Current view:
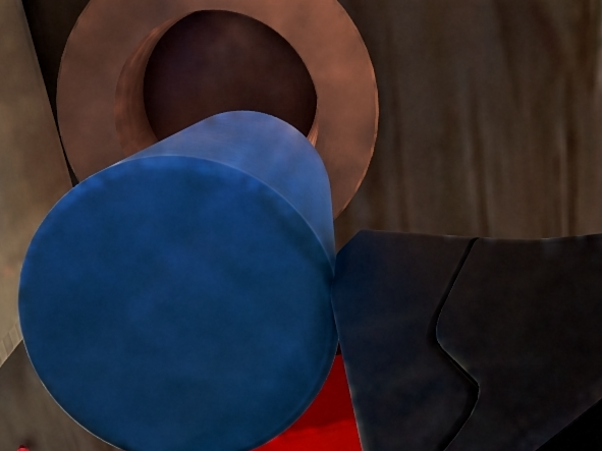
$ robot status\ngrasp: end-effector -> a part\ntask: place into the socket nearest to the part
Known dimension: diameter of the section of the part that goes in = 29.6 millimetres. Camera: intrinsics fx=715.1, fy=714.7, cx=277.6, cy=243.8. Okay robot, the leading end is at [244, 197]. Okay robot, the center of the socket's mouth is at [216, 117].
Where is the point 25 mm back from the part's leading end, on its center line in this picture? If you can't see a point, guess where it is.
[224, 230]

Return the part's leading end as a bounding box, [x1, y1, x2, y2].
[158, 110, 330, 280]

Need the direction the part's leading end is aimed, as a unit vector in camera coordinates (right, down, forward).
[0.06, -0.24, 0.97]

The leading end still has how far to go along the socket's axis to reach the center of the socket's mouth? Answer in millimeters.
Unclear from nearly end-on: probably 0 to 10 mm. A side view would settle it.

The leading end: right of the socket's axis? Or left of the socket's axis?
Right

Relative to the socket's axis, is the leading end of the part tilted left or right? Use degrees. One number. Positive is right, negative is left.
1

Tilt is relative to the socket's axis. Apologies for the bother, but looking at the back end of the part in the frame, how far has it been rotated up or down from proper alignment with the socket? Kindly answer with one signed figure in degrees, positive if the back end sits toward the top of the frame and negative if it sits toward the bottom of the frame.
+6°

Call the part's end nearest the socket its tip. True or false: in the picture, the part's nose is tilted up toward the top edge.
False

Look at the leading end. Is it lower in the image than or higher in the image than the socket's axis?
Lower

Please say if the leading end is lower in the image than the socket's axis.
Yes
